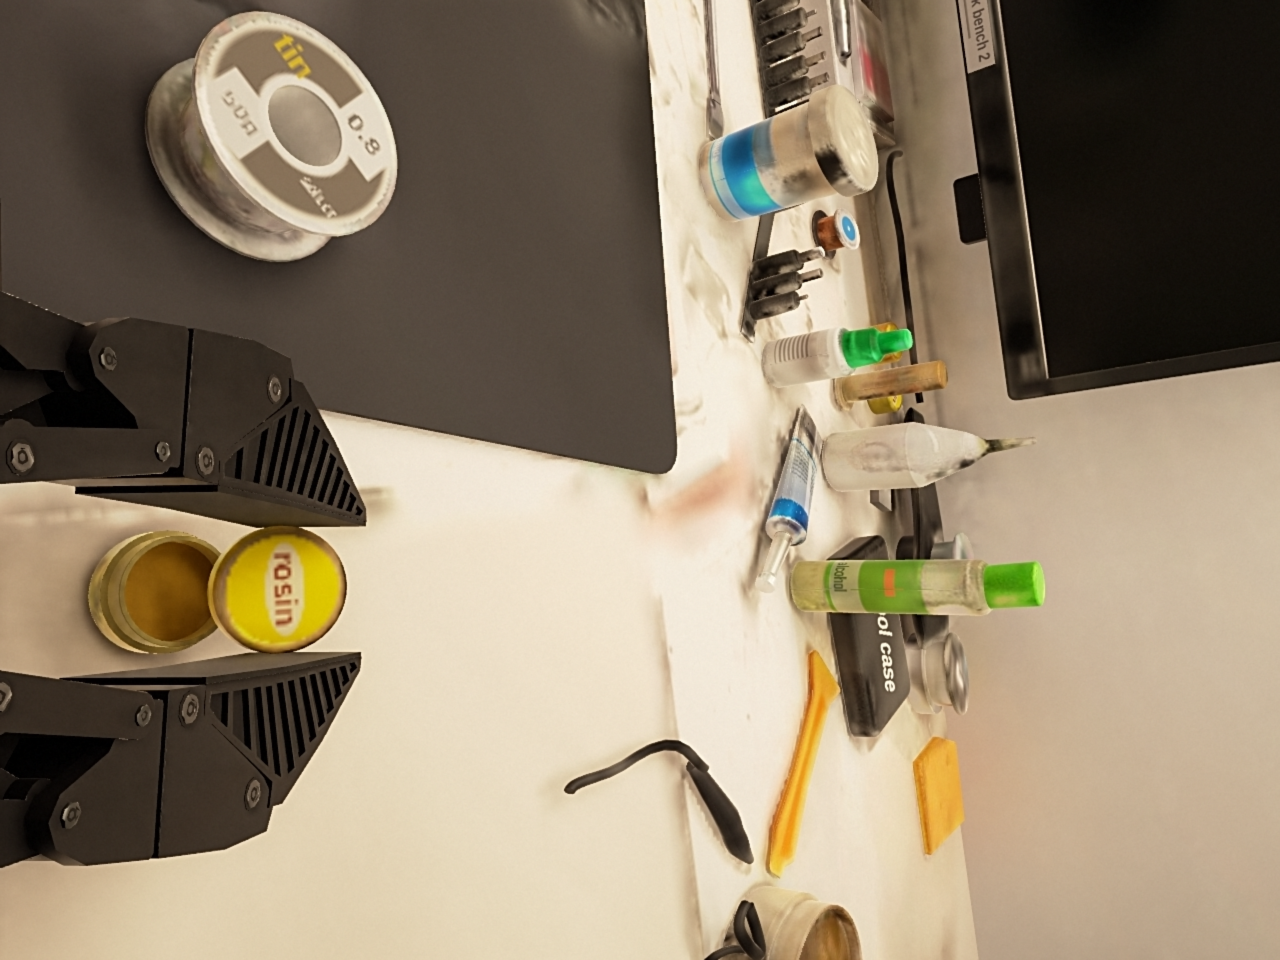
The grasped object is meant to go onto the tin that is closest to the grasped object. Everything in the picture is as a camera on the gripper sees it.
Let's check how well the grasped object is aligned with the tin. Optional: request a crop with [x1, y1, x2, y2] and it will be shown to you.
[70, 400, 400, 730]
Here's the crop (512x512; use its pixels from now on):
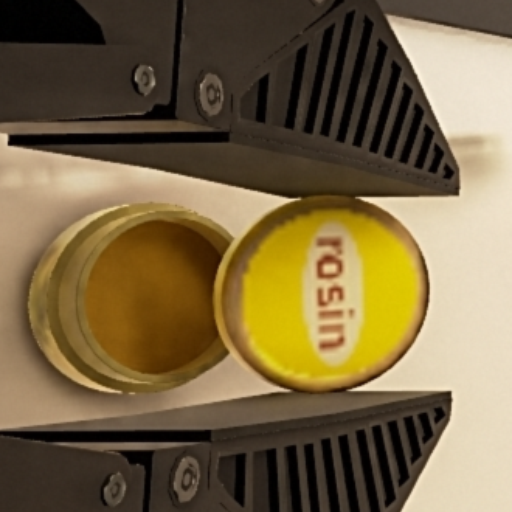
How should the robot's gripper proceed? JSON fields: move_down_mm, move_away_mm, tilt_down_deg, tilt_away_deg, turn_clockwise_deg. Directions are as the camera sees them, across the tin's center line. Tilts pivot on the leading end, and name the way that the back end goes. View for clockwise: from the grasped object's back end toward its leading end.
{"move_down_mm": -0.9, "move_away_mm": -14.4, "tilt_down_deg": 0, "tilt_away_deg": 17, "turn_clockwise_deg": 0}
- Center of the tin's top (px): [170, 295]
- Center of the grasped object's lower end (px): [319, 294]
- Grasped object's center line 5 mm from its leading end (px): [327, 293]
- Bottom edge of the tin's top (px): [170, 383]
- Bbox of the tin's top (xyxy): [75, 209, 256, 383]
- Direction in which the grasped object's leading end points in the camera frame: [-0.58, 0.12, 0.81]
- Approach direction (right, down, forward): [-0.79, 0.11, 0.61]
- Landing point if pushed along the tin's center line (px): [262, 296]
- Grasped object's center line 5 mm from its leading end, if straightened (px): [336, 293]
